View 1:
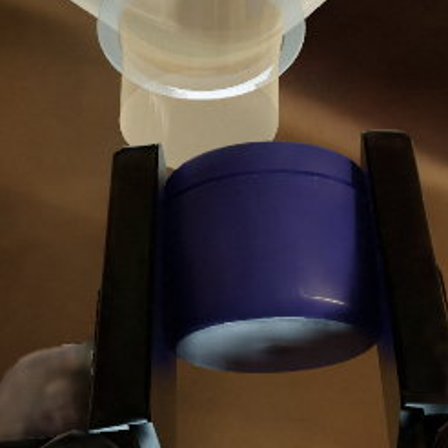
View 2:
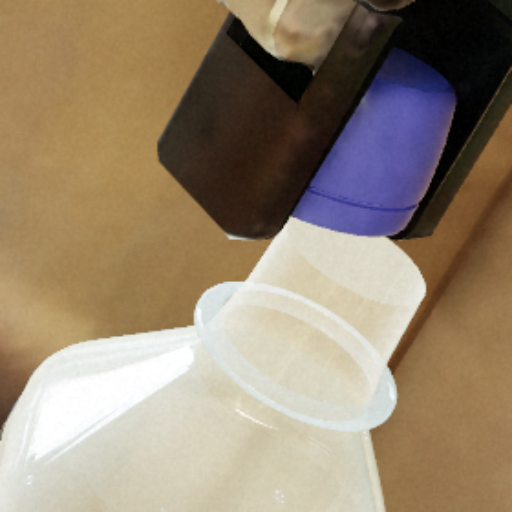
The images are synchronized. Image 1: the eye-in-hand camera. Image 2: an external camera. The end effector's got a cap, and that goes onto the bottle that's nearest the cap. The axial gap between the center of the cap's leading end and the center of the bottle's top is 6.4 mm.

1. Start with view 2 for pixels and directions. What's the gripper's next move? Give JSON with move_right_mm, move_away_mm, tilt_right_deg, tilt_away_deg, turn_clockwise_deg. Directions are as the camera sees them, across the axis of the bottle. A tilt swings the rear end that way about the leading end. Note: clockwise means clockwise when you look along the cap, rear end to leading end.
{"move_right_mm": 10.5, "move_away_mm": 3.4, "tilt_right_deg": 9, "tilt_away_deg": -6, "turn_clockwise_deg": 0}
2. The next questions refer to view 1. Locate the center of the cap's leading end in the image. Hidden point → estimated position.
(264, 185)
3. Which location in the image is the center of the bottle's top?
(199, 124)
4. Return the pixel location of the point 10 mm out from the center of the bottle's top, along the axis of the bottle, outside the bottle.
(198, 183)
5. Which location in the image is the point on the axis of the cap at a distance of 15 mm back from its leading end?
(270, 292)
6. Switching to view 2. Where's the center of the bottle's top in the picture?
(357, 255)
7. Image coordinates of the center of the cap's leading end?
(310, 192)
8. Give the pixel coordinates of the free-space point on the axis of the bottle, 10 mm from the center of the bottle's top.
(390, 201)
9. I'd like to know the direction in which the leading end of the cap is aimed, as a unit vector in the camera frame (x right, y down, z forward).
[-0.39, 0.90, 0.21]
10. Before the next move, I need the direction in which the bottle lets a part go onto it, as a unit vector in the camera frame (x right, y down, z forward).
[-0.52, 0.80, 0.29]
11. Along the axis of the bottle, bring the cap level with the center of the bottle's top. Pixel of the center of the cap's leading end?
(289, 227)
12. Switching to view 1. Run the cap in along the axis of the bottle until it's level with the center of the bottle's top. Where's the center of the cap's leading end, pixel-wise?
(263, 148)
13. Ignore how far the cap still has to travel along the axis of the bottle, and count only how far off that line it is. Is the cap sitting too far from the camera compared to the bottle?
Yes
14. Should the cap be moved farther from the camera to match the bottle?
No
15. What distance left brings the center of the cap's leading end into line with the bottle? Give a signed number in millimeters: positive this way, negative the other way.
+9.2
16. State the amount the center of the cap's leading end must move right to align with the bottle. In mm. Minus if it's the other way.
-9.2
